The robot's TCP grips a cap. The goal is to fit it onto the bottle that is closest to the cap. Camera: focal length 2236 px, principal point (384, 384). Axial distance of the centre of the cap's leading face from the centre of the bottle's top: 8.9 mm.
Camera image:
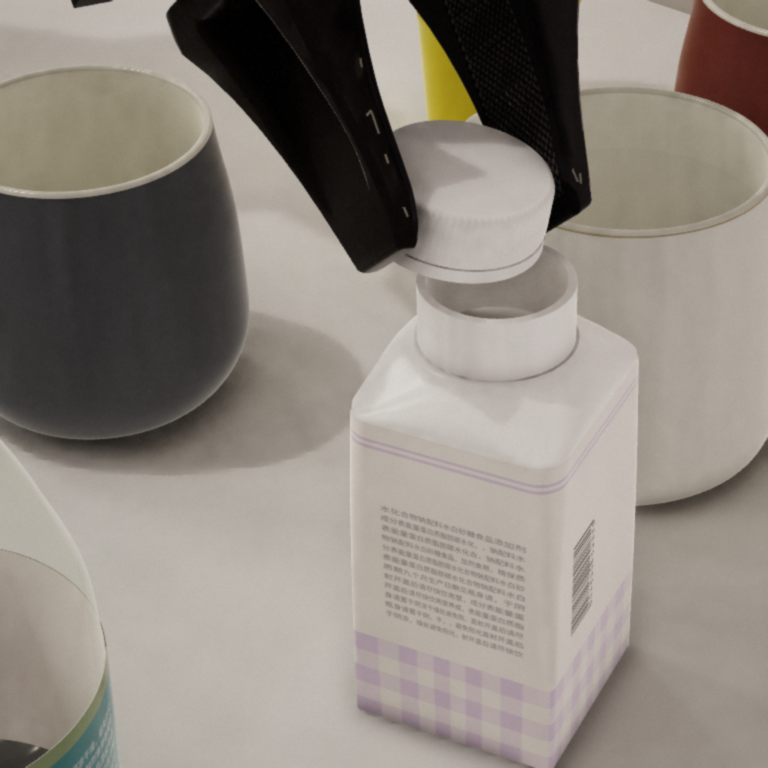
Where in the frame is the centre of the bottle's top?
(496, 279)
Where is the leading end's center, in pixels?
(452, 228)
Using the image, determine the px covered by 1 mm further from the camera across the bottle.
2.4
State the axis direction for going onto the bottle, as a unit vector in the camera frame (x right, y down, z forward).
[0.03, 0.82, 0.58]
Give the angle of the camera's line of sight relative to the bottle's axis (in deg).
57
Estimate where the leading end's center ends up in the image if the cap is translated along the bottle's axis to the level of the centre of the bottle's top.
(453, 261)
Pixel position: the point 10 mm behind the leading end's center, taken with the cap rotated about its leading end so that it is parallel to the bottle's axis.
(452, 190)
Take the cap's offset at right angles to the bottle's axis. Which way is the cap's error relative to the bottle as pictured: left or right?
Left
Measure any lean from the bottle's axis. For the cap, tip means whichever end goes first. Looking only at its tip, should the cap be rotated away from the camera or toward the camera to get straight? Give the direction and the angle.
Toward the camera, 3°
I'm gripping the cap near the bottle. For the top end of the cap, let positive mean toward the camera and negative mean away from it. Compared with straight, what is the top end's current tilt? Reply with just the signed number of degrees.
3
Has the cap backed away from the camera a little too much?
Yes
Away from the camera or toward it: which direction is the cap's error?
Away from the camera.
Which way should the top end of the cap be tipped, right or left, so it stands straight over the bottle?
It should be tipped left.
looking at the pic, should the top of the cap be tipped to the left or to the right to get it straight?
left
